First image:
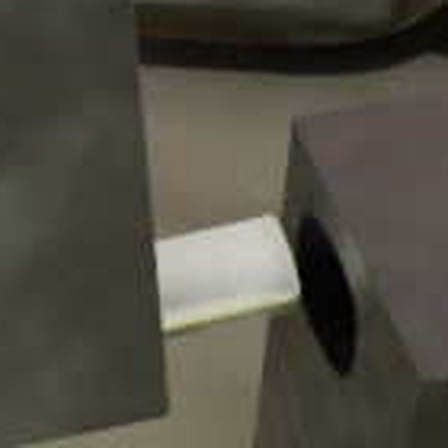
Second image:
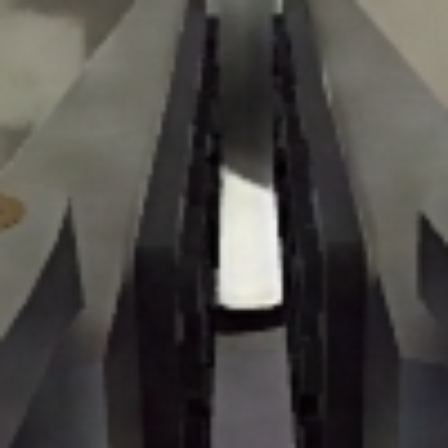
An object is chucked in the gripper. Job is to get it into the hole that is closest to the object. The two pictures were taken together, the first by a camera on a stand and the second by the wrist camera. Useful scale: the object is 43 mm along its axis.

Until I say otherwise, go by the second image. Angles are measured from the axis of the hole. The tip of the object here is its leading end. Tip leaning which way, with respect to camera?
Toward the camera.
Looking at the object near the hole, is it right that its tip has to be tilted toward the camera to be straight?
No
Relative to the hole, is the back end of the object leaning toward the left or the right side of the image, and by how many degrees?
Toward the right side, 3.3 degrees
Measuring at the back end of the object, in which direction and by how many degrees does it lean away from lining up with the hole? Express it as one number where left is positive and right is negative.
-3.3°
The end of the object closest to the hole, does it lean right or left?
It leans left.
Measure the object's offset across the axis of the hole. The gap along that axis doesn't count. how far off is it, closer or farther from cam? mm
closer, 4.2 mm
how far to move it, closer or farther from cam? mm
farther, 4.2 mm
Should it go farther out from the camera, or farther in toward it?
Farther out from the camera, 4.2 mm.
